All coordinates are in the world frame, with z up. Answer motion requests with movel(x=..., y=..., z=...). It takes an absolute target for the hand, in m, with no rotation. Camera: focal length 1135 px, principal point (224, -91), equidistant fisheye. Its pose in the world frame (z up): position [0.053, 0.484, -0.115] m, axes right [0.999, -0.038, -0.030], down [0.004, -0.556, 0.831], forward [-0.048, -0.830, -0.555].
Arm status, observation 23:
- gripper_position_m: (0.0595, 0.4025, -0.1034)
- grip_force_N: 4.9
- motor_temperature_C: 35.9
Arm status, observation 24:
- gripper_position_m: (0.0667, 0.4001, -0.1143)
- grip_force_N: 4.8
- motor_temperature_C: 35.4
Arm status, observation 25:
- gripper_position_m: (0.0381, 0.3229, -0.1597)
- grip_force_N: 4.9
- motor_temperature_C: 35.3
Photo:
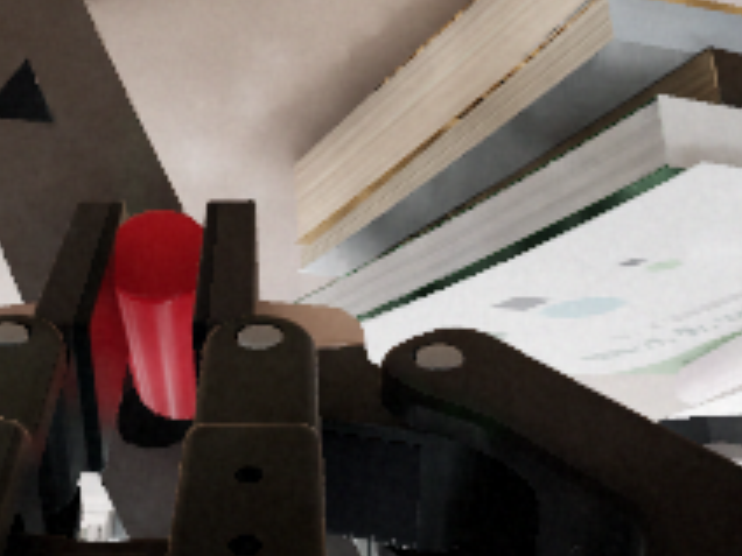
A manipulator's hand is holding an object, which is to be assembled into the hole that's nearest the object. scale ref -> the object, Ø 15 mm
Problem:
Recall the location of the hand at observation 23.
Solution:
(0.0595, 0.4025, -0.1034)

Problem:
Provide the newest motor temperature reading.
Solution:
35.3 C

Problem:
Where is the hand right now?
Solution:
(0.0381, 0.3229, -0.1597)
